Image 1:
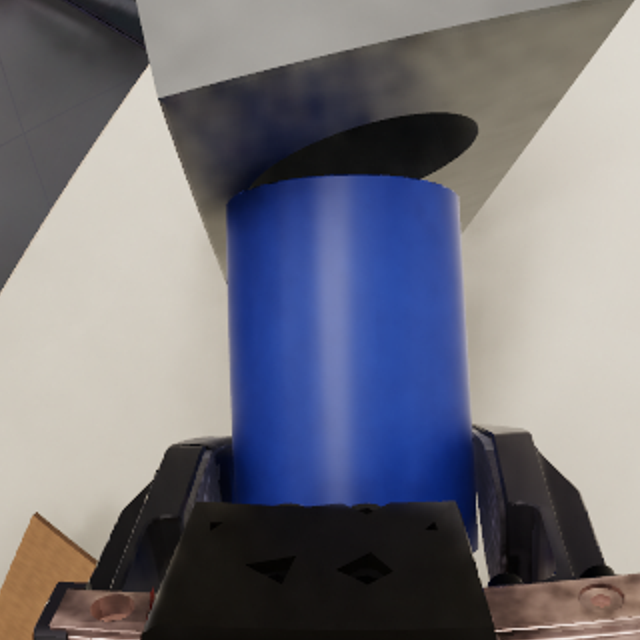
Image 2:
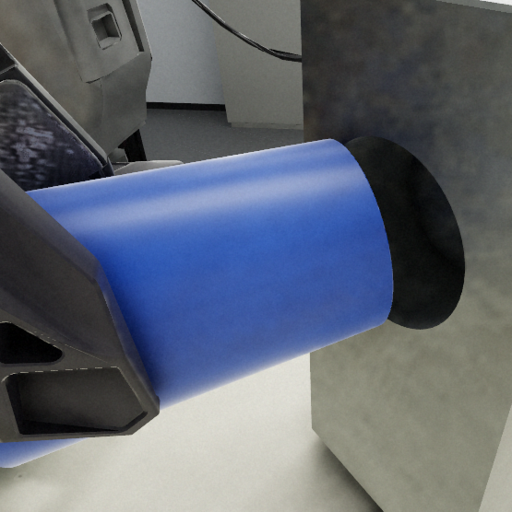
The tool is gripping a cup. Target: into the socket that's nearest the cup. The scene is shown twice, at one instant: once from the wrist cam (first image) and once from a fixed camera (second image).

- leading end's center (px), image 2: (348, 233)
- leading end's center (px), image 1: (342, 204)
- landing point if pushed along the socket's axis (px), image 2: (367, 225)
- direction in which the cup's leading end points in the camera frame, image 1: [-0.06, -0.98, 0.17]
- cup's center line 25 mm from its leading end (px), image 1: (346, 320)
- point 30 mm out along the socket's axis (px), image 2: (284, 281)
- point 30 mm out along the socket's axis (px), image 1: (406, 297)
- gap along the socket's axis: 6.8 mm
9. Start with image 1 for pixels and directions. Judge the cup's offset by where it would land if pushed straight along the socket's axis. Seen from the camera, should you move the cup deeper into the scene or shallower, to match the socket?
Deeper
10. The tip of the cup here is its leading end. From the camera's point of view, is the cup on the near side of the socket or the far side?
The near side.
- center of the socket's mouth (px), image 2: (384, 236)
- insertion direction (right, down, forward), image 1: [-0.32, -0.93, 0.18]
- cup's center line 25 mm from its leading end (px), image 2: (251, 260)
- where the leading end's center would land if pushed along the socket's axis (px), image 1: (333, 176)
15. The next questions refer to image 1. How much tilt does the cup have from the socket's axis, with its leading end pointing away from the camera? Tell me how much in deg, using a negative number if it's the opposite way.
-1
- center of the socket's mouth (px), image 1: (363, 168)
